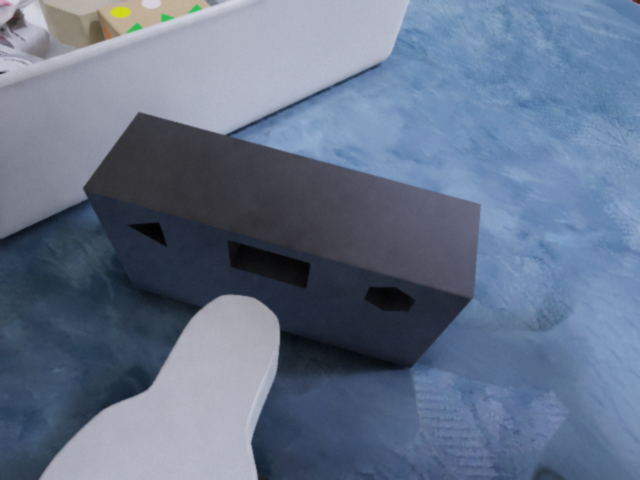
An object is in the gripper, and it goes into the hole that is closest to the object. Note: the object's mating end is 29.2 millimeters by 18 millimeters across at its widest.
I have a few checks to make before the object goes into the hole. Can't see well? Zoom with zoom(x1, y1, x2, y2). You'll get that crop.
zoom(120, 120, 480, 480)
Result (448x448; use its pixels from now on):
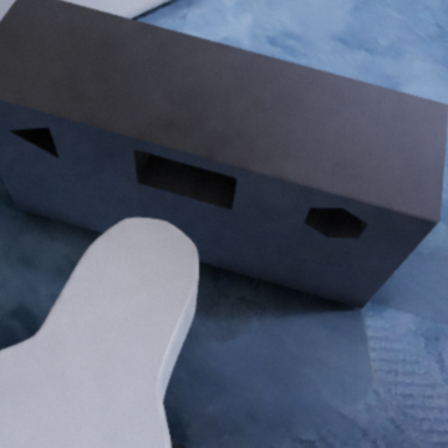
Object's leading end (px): (166, 235)
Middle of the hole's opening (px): (184, 180)
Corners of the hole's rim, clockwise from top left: (133, 148), (237, 178), (231, 209), (137, 182)
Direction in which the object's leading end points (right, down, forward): [0.34, -0.74, 0.58]
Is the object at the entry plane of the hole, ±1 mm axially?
No
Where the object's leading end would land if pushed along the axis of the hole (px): (191, 169)
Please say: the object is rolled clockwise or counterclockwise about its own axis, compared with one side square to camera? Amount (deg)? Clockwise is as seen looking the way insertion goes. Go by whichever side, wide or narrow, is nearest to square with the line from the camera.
12.5 deg counterclockwise
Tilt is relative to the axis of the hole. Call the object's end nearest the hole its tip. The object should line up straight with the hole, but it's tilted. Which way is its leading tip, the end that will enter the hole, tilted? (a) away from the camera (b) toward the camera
a
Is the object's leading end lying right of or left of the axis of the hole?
Right
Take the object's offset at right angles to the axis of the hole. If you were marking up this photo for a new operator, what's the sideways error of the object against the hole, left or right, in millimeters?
Right, 0.7 mm
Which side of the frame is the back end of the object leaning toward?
Left
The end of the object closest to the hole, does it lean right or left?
It leans right.
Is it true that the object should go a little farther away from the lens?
Yes
